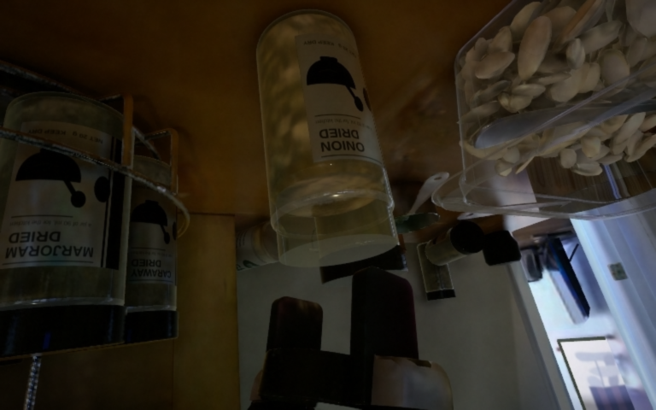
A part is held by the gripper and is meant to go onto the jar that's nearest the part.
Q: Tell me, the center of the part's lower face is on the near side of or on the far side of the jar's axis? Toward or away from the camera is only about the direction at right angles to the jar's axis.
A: Far side
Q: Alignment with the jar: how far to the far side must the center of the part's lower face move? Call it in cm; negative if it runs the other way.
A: -1.51
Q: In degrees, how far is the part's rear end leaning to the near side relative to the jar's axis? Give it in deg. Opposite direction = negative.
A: 14
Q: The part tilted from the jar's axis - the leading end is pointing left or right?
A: Right
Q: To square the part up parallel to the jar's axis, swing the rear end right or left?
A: Right
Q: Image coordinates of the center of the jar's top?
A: [338, 253]
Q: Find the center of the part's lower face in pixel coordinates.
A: [331, 363]
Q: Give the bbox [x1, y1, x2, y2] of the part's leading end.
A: [266, 347, 398, 376]
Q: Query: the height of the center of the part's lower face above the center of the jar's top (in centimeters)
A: 3.35
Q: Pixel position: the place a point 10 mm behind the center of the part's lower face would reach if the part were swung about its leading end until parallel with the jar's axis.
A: [335, 397]
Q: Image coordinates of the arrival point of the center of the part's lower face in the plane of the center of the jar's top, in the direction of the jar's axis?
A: [318, 265]
